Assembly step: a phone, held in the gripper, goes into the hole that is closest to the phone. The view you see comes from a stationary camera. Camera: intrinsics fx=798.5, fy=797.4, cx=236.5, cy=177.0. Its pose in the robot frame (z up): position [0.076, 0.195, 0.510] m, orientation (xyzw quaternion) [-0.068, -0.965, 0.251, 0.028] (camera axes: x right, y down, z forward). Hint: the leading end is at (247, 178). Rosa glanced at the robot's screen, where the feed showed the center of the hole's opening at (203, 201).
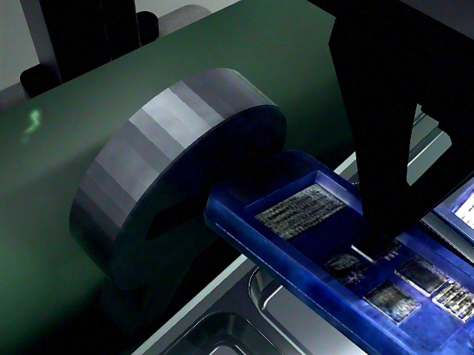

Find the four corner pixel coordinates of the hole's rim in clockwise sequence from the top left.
(155, 214), (258, 162), (245, 190), (143, 244)

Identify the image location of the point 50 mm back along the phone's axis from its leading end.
(347, 253)

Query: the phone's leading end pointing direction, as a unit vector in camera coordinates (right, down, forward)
[-0.71, -0.53, 0.47]

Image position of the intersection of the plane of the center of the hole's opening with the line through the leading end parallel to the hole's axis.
(240, 173)

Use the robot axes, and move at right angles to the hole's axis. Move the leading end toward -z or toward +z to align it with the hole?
+z

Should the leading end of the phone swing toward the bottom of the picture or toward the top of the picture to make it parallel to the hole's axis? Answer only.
Up

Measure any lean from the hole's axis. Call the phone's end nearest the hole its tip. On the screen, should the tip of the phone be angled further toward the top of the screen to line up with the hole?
Yes

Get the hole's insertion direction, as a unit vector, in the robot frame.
[0.58, -0.82, 0.00]

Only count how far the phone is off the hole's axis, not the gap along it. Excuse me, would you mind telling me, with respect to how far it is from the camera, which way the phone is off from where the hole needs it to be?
Too far from the camera

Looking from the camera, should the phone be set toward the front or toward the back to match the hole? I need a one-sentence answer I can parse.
It should be set toward the front.

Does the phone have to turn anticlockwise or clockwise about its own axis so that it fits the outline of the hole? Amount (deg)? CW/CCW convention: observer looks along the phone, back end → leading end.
Clockwise, 1.1°

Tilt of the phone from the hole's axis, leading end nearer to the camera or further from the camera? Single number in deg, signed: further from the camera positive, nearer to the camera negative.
8.0

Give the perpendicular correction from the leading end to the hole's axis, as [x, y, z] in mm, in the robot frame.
[15.8, 11.1, 1.6]
